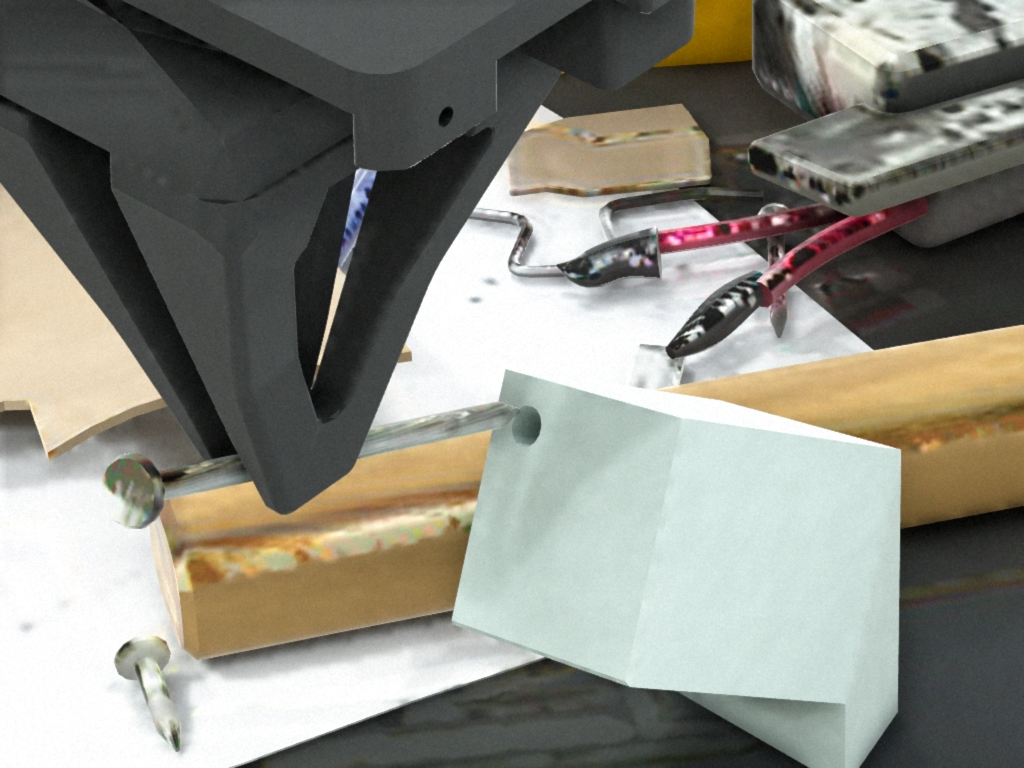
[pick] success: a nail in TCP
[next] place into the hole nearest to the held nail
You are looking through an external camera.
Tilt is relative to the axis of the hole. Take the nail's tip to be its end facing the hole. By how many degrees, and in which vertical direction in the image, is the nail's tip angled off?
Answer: 12° up

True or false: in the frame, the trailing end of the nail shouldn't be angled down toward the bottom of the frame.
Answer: True

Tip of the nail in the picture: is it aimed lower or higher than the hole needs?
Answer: higher

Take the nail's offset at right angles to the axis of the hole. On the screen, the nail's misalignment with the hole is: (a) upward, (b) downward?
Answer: (a) upward

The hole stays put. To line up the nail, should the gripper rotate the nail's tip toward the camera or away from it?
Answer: Rotate the tip 12° toward the camera.

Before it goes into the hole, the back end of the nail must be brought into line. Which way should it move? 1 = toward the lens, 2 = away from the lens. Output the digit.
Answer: 2

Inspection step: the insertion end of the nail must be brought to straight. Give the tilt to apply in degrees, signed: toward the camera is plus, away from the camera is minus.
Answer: 12°
